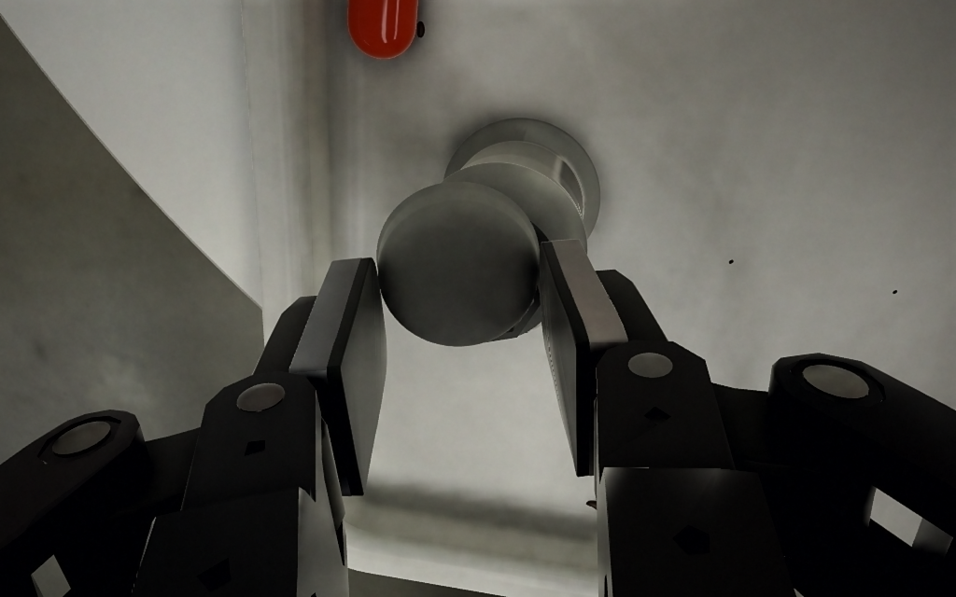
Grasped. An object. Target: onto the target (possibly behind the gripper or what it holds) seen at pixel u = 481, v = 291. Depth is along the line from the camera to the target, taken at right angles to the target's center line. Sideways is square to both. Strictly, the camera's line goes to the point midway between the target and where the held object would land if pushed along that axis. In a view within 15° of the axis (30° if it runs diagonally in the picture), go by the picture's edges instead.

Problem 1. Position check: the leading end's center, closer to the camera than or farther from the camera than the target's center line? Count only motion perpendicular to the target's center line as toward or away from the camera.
closer

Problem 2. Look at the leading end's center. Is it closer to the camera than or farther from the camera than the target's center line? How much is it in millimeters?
closer, 6.6 mm

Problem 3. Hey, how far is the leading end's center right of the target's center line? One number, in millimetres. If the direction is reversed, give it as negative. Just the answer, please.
-6.4
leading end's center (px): (458, 259)
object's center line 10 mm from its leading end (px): (458, 284)
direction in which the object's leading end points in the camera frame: [-0.03, -0.47, 0.88]
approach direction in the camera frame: [0.17, -0.40, 0.90]
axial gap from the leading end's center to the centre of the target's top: 6.1 mm
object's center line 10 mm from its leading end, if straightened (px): (446, 280)
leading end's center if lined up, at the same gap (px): (475, 303)
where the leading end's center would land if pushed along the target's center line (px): (464, 248)
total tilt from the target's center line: 12 deg
